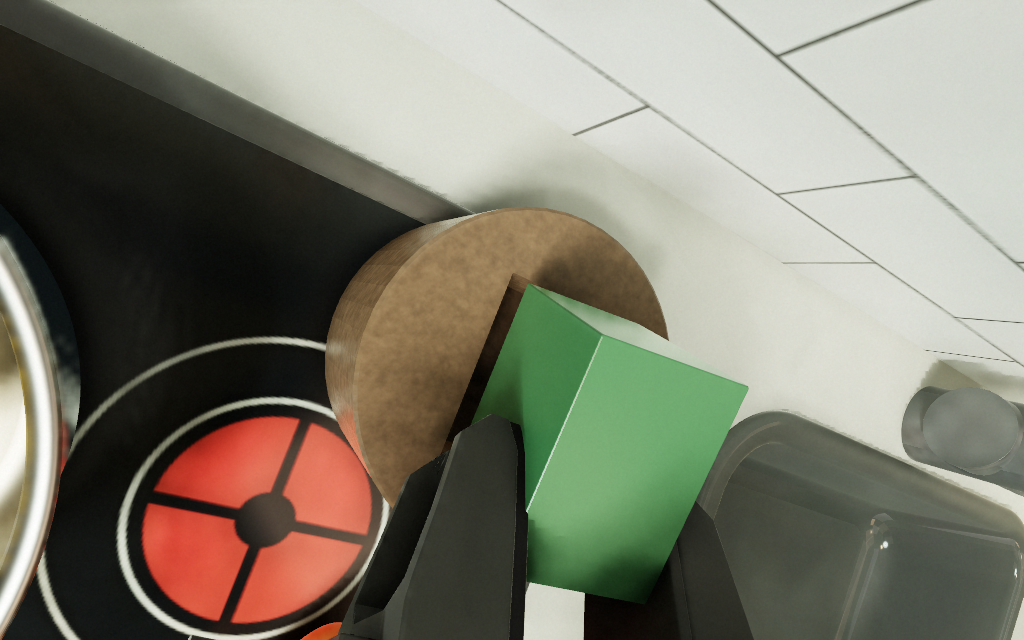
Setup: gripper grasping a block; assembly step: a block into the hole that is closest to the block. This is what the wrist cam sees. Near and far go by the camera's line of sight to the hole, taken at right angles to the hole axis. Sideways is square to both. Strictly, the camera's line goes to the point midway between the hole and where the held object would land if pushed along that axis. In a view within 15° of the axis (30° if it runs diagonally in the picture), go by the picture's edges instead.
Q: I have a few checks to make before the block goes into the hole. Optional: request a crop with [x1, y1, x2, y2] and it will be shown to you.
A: [410, 140, 800, 530]
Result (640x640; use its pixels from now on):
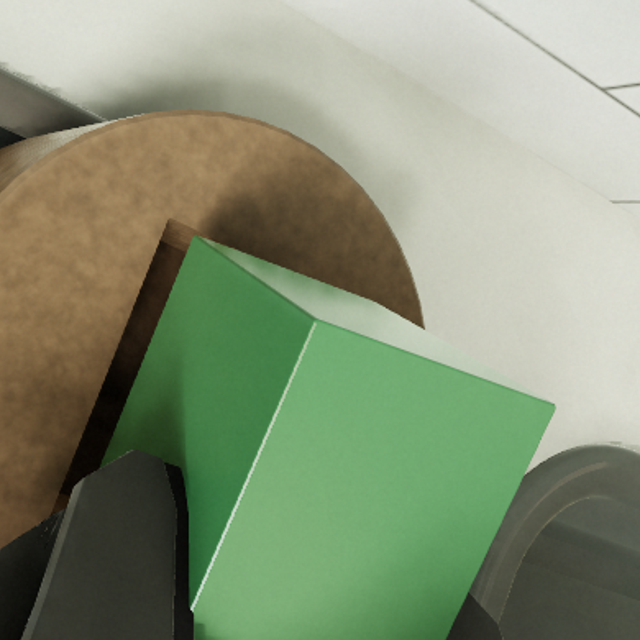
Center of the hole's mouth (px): (201, 402)
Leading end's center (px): (228, 410)
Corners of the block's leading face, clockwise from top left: (193, 233), (376, 302), (259, 568), (76, 521)
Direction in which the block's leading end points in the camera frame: [-0.25, -0.25, 0.94]
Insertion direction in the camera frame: [-0.42, -0.09, 0.90]
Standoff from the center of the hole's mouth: 7.4 mm
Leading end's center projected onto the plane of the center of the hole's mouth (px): (201, 399)
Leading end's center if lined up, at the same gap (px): (228, 413)

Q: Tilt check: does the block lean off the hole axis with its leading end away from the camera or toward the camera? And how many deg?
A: Away, 6°

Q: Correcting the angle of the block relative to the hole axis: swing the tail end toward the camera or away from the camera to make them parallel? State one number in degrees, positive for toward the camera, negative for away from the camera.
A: -6

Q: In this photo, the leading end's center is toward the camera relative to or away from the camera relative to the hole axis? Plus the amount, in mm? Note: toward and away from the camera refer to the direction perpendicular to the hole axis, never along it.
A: Toward, 0.2 mm

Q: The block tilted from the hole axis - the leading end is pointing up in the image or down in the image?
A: Up

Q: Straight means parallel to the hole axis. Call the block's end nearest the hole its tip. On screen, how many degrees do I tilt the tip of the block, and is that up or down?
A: 13°, down

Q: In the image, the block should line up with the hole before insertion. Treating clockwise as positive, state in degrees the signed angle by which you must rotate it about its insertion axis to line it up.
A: +4°

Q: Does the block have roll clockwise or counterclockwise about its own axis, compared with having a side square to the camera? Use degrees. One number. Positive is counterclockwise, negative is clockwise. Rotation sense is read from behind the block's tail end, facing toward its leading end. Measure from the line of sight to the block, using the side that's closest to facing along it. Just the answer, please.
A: 29
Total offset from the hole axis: 0.4 mm
